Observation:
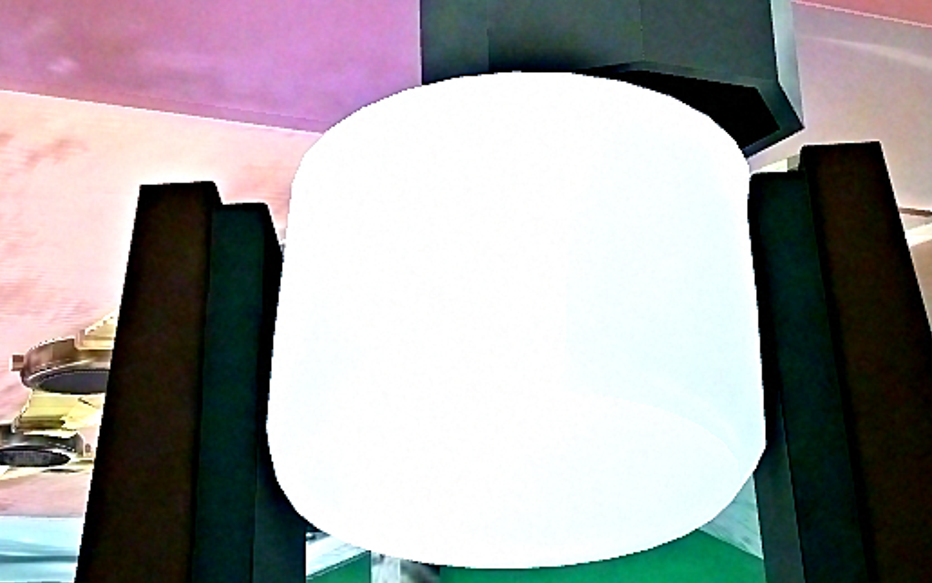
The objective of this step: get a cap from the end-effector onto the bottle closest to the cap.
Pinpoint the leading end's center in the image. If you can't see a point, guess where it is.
(519, 200)

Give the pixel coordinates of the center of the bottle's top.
(616, 129)

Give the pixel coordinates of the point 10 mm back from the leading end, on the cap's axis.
(525, 349)

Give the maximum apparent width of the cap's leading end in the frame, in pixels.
459

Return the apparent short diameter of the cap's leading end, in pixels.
234

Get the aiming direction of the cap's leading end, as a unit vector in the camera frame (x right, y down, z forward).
[0.00, -0.81, 0.59]

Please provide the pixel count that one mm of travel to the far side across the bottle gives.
5.3

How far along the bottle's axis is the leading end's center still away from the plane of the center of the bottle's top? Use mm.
4.1 mm

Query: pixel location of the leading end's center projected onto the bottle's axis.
(620, 193)

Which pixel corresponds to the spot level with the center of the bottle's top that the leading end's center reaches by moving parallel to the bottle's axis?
(516, 136)

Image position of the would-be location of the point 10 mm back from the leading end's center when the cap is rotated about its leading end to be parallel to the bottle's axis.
(527, 362)

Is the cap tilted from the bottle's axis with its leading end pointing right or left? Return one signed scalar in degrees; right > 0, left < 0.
0

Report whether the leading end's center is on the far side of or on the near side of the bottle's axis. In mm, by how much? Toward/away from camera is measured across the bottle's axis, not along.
0.5 mm to the far side

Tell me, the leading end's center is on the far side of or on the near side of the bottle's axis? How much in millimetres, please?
0.5 mm to the far side

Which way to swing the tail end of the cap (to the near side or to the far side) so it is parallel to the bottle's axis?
far side

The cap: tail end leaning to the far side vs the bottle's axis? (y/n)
no

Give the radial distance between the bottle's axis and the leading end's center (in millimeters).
6.2

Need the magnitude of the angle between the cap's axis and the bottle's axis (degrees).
14
